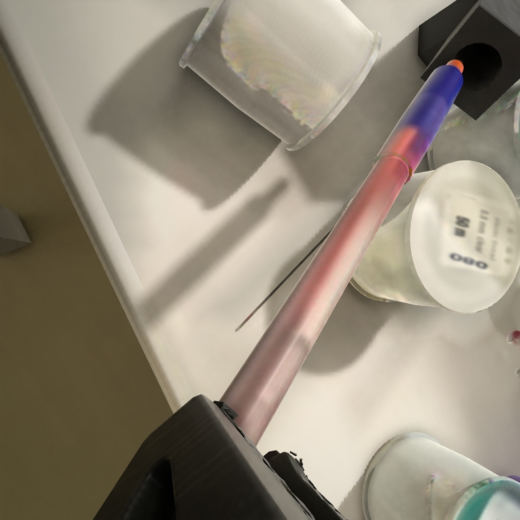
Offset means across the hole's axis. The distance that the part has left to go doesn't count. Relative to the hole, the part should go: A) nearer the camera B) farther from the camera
B
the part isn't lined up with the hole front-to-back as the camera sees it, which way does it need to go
back, away from the camera
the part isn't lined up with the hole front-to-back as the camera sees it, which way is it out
forward, toward the camera
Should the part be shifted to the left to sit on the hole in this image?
No
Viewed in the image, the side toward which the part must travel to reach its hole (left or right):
Right
